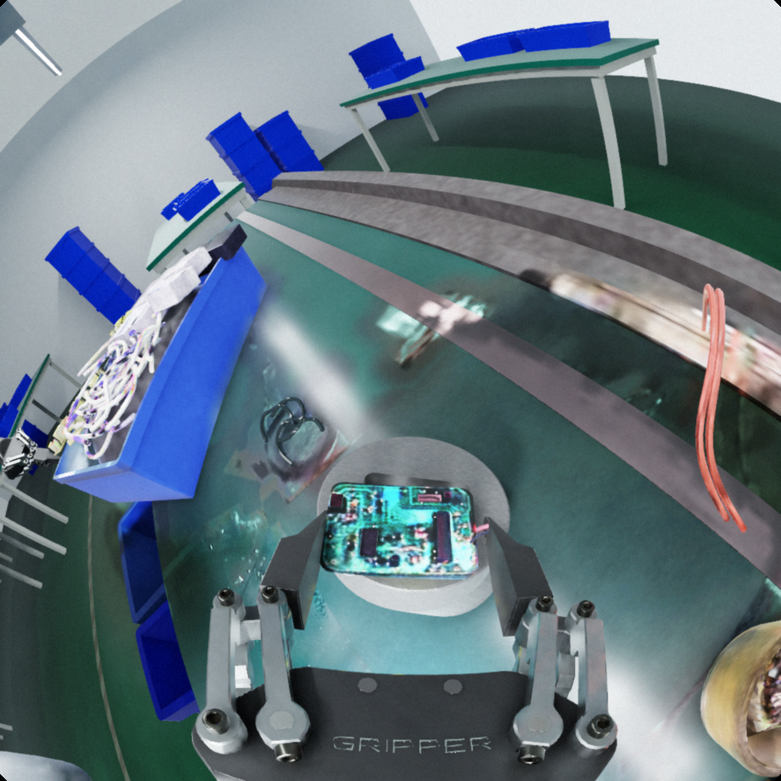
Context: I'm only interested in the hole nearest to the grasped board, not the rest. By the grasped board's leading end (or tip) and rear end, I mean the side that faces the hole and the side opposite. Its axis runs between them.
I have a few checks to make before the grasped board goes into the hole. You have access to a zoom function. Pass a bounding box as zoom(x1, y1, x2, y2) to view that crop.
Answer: zoom(250, 440, 580, 770)
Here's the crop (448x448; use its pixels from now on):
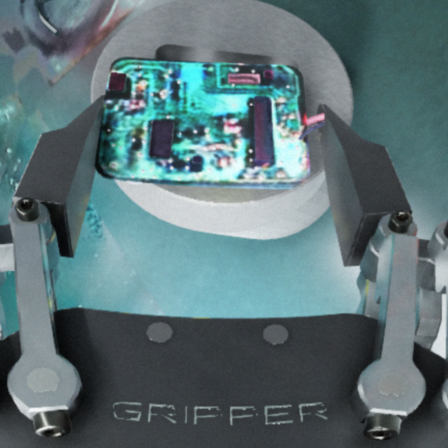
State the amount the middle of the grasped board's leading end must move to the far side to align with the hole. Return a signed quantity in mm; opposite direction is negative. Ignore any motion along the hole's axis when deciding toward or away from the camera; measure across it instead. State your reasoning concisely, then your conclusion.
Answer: Leading end at (205, 150), hole at (224, 84)
Gap along the axis ≈ 7.2 mm
Pushed straight in, it lands at (204, 160)
Its miss has a component of 77.8 px to the near side
Scale that way ≈ 2.23 px/mm
Offset = 77.8 / 2.23 = 34.9 mm
=> 34.9
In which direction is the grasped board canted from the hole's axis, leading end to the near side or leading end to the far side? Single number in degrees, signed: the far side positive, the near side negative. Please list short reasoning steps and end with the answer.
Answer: Leading end at (205, 150)
20 mm back along its center line: (208, 126)
If it were straight, that would be at (208, 119)
The difference has a component of 6.5 px to the near side
At about 2.7 px/mm, that's 6.5 / 2.7 = 2.4 mm
Its rear end leans asin(2.4 / 20) = 7° that way, so its leading end points to the far side
=> 7
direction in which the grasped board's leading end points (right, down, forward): [-0.02, 0.73, 0.68]
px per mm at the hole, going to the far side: 2.0
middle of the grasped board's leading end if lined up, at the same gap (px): (225, 73)
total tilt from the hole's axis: 7 degrees
